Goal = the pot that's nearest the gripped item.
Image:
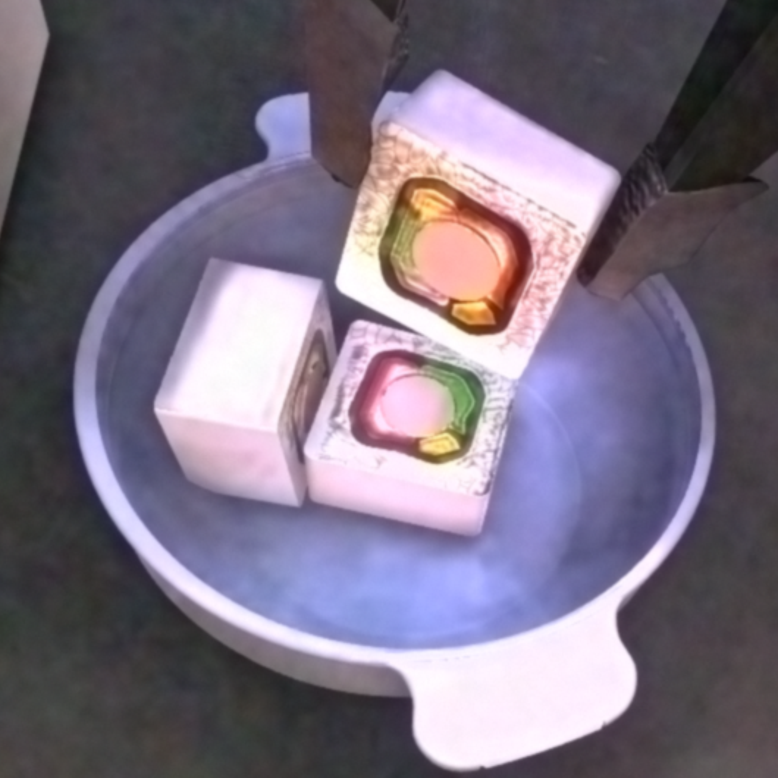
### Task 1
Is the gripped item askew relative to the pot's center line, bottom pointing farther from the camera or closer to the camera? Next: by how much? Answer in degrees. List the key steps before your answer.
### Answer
Bottom at x=449, y=305
30 mm back along its center line: x=495, y=186
If it were straight, that would be at x=463, y=201
The difference has a component of 24.8 px farther from the camera
At about 4.35 px/mm, that's 24.8 / 4.35 = 5.7 mm
Its back end leans asin(5.7 / 30) = 11° that way, so its bottom points closer to the camera
Final answer: Closer, 11°

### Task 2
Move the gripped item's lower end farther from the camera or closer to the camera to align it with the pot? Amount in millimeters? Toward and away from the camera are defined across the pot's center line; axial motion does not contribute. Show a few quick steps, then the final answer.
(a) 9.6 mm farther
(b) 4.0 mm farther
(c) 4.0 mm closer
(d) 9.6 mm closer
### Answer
Bottom at x=449, y=305, pot at x=431, y=373
Gap along the axis ≈ 10.4 mm
Pushed straight in, it lands at x=445, y=335
Its miss has a component of 39.6 px farther from the camera
Scale that way ≈ 4.12 px/mm
Offset = 39.6 / 4.12 = 9.6 mm
Final answer: d

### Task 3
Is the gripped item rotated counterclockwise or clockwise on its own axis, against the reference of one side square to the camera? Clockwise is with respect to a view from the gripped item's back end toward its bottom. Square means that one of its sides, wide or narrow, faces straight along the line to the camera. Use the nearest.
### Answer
Clockwise

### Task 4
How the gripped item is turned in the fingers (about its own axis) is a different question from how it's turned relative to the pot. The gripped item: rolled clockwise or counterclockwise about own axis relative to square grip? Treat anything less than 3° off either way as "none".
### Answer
Clockwise

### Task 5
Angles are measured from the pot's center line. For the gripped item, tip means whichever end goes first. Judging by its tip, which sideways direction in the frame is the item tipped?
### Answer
Left

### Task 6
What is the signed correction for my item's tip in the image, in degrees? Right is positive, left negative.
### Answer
10°

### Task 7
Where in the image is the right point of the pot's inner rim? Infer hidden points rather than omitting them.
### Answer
x=706, y=411

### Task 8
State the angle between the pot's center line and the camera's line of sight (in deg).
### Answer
33°

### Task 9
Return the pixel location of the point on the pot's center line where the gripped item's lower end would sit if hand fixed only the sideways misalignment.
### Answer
x=434, y=344
